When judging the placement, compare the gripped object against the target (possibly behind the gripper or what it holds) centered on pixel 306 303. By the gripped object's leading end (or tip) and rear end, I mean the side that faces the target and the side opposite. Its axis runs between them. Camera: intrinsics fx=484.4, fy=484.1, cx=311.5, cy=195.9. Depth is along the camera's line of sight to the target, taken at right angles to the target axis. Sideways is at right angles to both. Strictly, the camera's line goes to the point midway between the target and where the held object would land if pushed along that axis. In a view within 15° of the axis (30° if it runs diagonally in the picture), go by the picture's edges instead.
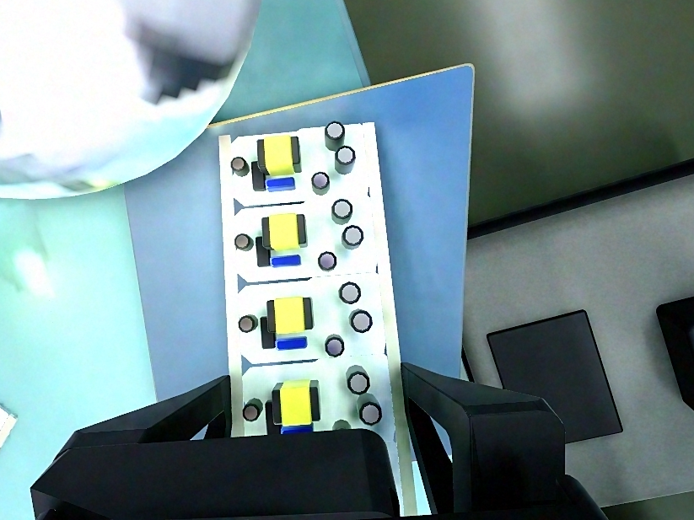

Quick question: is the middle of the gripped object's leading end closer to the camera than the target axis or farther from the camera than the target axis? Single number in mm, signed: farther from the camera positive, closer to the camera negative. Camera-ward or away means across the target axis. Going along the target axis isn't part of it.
6.9
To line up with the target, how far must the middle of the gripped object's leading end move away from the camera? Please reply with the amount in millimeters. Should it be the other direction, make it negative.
-6.9
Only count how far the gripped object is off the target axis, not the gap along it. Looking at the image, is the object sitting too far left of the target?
No
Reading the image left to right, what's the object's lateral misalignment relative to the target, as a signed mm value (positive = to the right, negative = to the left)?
+12.8 mm
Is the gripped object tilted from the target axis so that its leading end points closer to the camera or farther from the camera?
Farther
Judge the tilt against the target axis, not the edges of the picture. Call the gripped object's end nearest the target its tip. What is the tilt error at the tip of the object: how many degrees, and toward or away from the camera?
19° away from the camera
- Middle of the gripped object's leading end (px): [314, 365]
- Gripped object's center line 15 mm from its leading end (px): [313, 371]
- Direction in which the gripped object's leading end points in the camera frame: [0.03, 0.20, 0.98]
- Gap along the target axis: 35.8 mm
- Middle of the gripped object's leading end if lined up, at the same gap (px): [290, 335]
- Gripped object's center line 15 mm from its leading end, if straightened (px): [308, 385]
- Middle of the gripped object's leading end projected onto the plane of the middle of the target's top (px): [326, 328]
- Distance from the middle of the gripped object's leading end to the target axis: 14.5 mm
